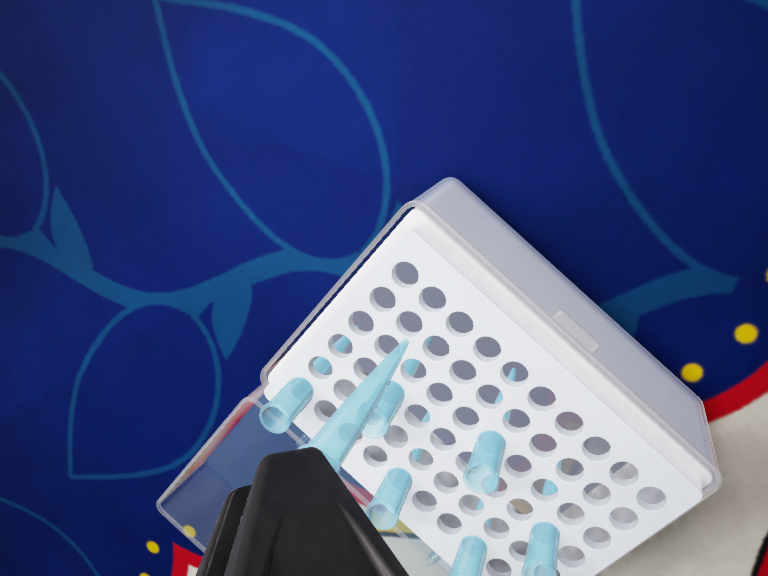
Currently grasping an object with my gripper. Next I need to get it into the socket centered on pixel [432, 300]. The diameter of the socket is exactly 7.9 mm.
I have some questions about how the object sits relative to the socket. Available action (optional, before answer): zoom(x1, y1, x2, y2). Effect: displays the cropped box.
zoom(310, 240, 530, 460)
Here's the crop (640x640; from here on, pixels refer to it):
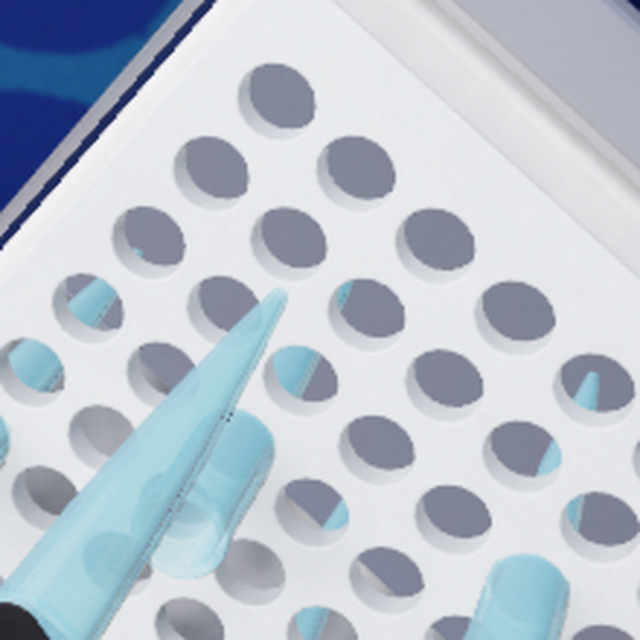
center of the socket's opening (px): (355, 175)
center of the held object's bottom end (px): (280, 295)
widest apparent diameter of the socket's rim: 81 px
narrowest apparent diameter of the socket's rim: 73 px
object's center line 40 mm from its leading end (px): (96, 550)
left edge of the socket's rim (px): (316, 170)
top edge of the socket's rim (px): (356, 136)
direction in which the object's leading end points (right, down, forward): [0.33, -0.36, 0.88]
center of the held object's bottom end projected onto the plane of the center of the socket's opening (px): (385, 148)
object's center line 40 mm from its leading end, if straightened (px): (113, 528)
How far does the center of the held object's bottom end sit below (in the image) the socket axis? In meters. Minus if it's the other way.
-0.003
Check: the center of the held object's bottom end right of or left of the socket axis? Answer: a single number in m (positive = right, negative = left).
+0.003
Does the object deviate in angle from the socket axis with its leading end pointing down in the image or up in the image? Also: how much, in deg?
up, 3 degrees
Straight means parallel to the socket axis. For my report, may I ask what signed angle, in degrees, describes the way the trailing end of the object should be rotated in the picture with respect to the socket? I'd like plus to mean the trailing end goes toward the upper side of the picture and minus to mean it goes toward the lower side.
+3°
